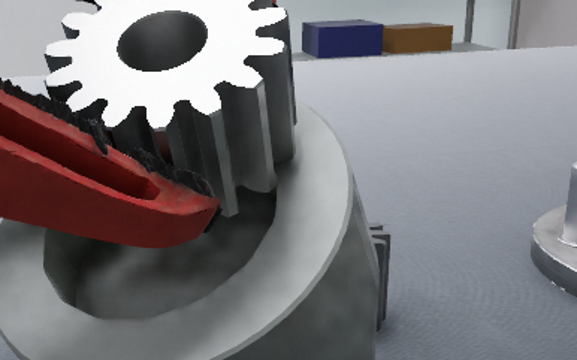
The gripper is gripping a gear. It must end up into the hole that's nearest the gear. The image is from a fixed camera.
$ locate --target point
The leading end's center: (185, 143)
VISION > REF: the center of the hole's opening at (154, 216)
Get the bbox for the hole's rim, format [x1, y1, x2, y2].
[43, 127, 277, 319]
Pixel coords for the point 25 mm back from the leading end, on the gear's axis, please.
(162, 41)
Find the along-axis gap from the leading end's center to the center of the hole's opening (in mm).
5.5 mm
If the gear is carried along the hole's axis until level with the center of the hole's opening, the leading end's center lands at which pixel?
(194, 163)
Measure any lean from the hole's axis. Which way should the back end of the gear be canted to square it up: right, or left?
It should be canted left.
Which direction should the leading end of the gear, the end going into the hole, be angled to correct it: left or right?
right
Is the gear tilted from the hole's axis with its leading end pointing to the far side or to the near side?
Far side
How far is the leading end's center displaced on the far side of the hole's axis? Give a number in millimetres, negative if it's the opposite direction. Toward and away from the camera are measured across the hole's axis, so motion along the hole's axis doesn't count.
8.4
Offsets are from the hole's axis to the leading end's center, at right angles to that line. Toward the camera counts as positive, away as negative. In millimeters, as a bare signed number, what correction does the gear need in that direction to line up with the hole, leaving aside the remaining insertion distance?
8.4
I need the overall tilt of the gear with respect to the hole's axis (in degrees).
11 degrees
